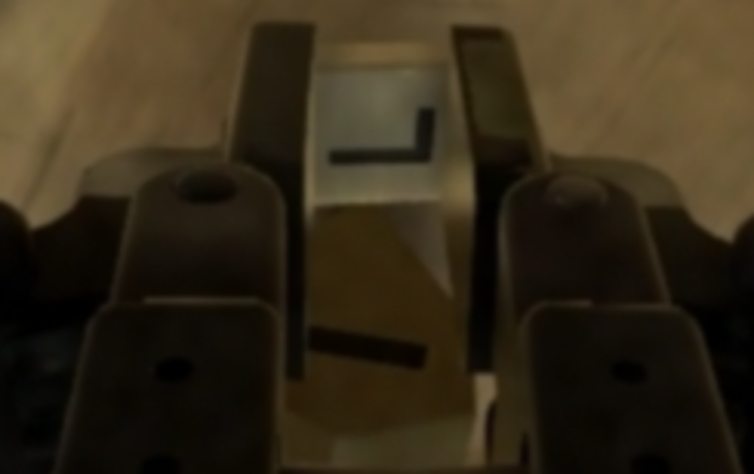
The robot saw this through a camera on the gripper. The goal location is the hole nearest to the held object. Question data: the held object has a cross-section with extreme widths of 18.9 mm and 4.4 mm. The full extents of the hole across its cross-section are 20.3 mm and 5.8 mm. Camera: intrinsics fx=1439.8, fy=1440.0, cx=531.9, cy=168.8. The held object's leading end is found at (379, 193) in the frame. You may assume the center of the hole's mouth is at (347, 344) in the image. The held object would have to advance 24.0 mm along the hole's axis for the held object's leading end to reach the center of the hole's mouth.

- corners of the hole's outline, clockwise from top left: (269, 318), (428, 345), (427, 371), (263, 343)
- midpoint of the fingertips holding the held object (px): (384, 105)
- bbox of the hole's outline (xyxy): [263, 318, 428, 371]
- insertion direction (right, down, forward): [-0.23, 0.88, 0.42]
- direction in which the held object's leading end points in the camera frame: [-0.09, 0.80, 0.59]
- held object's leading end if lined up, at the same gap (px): (383, 175)
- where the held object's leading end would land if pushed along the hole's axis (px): (343, 365)

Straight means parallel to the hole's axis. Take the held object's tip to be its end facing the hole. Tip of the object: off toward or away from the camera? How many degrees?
Away, 11°

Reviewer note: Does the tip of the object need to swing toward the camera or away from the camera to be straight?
The tip needs to swing 11° toward the camera.

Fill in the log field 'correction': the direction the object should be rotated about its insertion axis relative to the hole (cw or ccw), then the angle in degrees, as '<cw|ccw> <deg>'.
cw 10

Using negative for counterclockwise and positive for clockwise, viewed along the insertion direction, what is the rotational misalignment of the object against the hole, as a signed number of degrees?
-10°

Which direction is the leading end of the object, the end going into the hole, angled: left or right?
right

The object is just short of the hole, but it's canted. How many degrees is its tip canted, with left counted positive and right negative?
-8°

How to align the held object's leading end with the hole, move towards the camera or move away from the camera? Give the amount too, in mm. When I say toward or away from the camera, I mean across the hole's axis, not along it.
away, 4.8 mm

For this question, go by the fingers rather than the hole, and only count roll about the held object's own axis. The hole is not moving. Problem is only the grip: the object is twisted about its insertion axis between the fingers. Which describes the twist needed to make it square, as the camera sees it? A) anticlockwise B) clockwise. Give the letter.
B

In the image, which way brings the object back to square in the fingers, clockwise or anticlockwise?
clockwise
